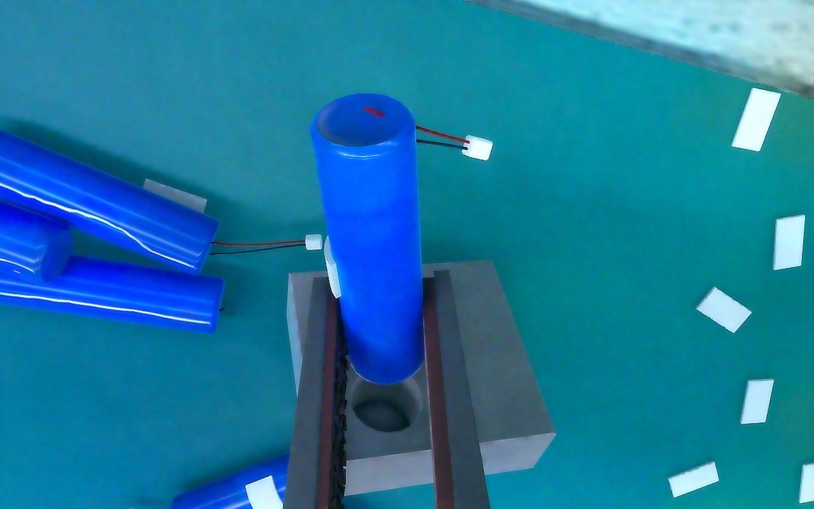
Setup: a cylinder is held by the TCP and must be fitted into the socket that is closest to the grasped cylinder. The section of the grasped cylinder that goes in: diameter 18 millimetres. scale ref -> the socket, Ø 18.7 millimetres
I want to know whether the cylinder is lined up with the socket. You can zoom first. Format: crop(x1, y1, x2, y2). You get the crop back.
crop(230, 100, 570, 440)
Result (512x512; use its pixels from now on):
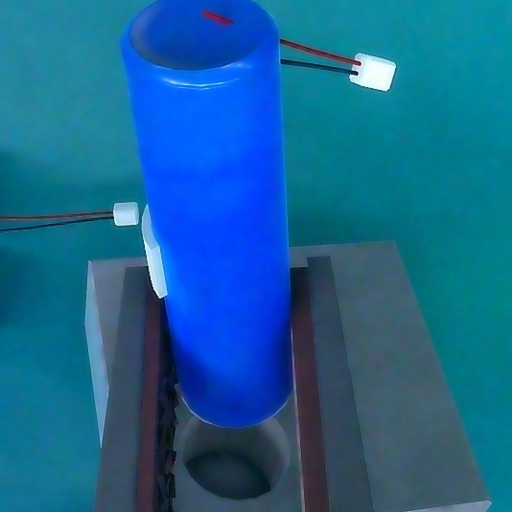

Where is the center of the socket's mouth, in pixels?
x=235, y=448

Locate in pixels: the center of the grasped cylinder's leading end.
x=237, y=384

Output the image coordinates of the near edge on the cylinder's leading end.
x=223, y=431

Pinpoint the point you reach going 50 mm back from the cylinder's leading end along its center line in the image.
x=212, y=142

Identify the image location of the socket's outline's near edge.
x=222, y=497

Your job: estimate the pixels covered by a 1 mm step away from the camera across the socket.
5.2

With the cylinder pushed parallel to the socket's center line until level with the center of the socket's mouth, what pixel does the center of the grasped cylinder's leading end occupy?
x=222, y=439

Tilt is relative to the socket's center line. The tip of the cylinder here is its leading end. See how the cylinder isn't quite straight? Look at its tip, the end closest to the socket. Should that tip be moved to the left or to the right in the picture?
Left

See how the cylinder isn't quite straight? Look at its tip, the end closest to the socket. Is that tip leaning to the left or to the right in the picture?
Right

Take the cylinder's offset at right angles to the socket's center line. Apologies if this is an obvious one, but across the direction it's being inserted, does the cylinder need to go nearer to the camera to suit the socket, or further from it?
nearer

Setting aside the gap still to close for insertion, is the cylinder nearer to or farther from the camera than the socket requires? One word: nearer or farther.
farther

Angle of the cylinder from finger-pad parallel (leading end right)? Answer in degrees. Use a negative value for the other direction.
0

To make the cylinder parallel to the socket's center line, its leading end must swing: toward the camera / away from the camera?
Away

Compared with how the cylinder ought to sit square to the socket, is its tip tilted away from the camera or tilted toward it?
Toward it
